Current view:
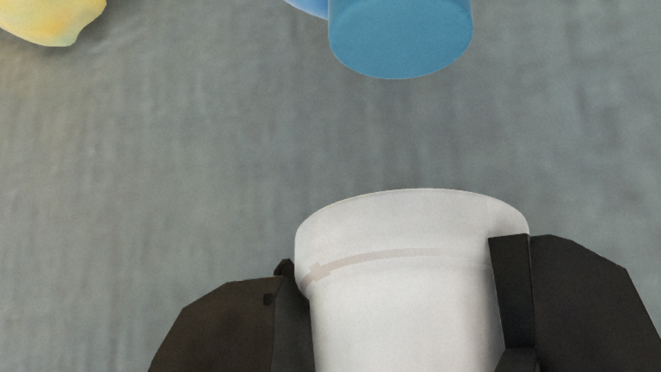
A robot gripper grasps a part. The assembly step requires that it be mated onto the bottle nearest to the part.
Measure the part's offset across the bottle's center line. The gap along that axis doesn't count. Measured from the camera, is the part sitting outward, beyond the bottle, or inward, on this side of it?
Outward
